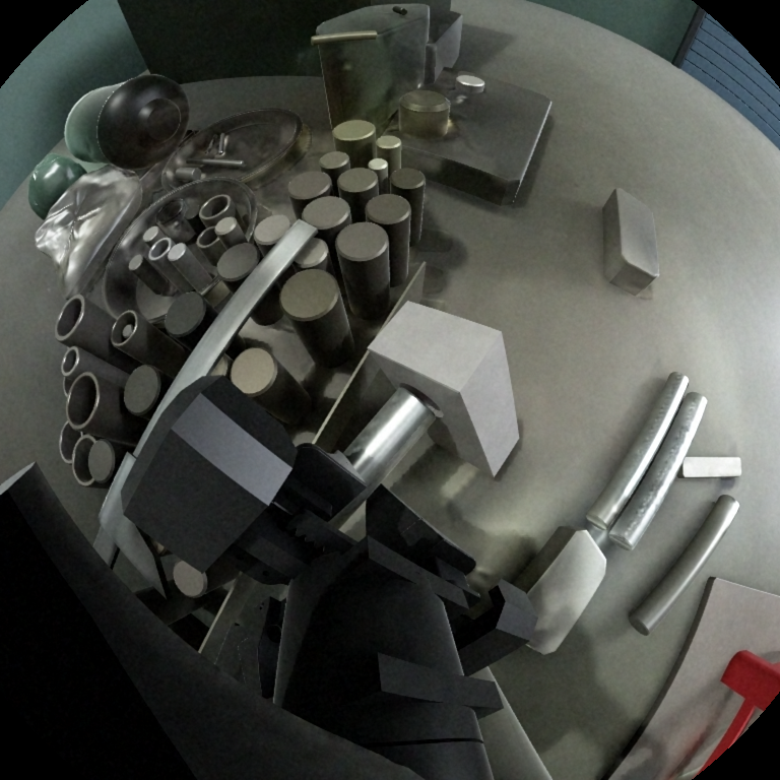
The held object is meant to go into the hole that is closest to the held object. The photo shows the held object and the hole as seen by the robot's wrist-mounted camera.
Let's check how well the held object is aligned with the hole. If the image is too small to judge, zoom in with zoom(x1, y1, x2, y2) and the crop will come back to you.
zoom(320, 350, 470, 500)
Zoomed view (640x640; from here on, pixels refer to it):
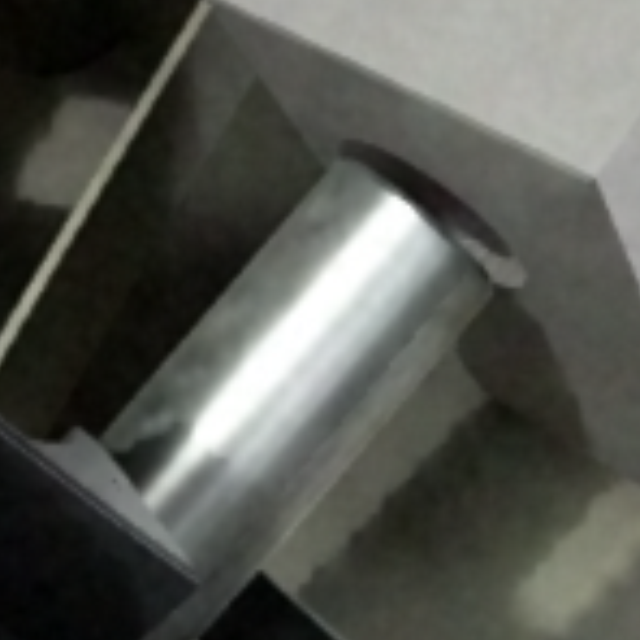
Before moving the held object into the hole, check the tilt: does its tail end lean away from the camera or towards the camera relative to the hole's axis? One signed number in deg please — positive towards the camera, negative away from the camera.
-7.6
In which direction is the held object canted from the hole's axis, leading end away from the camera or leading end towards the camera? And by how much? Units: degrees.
Towards, 7.6 deg
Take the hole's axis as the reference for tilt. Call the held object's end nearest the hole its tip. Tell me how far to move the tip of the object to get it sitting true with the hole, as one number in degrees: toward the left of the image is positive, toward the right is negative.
3.1°
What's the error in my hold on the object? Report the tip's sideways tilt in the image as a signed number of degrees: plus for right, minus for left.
3.1°
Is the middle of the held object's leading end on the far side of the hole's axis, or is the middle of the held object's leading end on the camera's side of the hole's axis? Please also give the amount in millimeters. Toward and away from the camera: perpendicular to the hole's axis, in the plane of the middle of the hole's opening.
Unclear from this view: somewhere between 6.0 mm to the camera's side and 5.0 mm to the far side. I'd look again from closer, or from another side.
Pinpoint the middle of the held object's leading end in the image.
x=420, y=220
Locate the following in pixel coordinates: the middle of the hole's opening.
x=430, y=214
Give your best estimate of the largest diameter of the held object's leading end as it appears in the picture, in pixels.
204 px
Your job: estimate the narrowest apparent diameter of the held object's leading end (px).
21 px
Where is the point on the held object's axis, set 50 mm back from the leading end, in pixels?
x=183, y=498
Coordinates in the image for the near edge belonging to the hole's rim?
x=449, y=190
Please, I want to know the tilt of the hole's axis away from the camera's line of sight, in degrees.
76.0 deg
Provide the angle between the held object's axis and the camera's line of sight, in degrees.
84.1 deg
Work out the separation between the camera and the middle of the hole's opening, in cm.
20.3 cm
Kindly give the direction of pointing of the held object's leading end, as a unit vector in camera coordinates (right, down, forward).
[0.65, -0.76, 0.08]
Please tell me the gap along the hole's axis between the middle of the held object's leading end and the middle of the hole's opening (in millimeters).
2.4 mm
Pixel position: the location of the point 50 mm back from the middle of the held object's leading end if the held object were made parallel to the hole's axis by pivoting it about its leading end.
x=196, y=514
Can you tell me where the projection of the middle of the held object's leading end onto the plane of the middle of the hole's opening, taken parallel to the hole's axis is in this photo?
x=430, y=207
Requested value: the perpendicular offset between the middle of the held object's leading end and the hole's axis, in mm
3.5 mm
